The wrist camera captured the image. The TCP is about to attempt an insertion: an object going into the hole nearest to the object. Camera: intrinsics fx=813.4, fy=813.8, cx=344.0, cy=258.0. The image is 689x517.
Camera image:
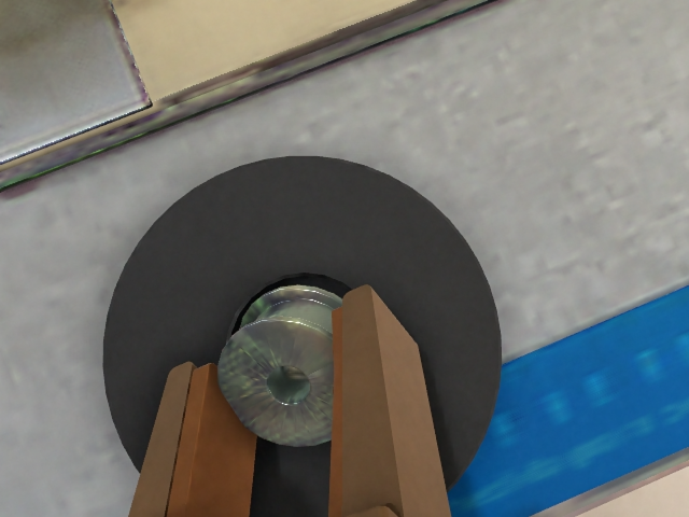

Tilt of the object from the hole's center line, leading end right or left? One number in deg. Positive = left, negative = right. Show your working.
Leading end at (305, 346)
10 mm back along its center line: (289, 382)
If it were straight, that would be at (305, 347)
The difference has a component of 15.9 px left
At about 7.28 px/mm, that's 15.9 / 7.28 = 2.2 mm
Its rear end leans asin(2.2 / 10) = 13° that way, so its leading end points right
Answer: -13
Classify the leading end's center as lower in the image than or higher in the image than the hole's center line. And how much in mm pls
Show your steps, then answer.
Leading end at (305, 346), hole at (304, 351)
Gap along the axis ≈ 8.8 mm
Pushed straight in, it lands at (305, 346)
Its miss has a component of 4.4 px up in the image
Scale that way ≈ 6.29 px/mm
Offset = 4.4 / 6.29 = 0.7 mm
Answer: higher, 0.7 mm
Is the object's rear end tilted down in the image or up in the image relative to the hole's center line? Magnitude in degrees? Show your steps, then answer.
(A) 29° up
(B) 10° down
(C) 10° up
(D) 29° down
Leading end at (305, 346)
10 mm back along its center line: (289, 382)
If it were straight, that would be at (305, 347)
The difference has a component of 36.0 px down in the image
At about 7.33 px/mm, that's 36.0 / 7.33 = 4.9 mm
Its rear end leans asin(4.9 / 10) = 29° that way, so its leading end points up in the image
Answer: D
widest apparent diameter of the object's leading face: 138 px
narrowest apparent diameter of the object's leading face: 117 px
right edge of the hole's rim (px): (383, 351)
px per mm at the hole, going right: 6.3
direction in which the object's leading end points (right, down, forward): [0.18, -0.40, 0.90]
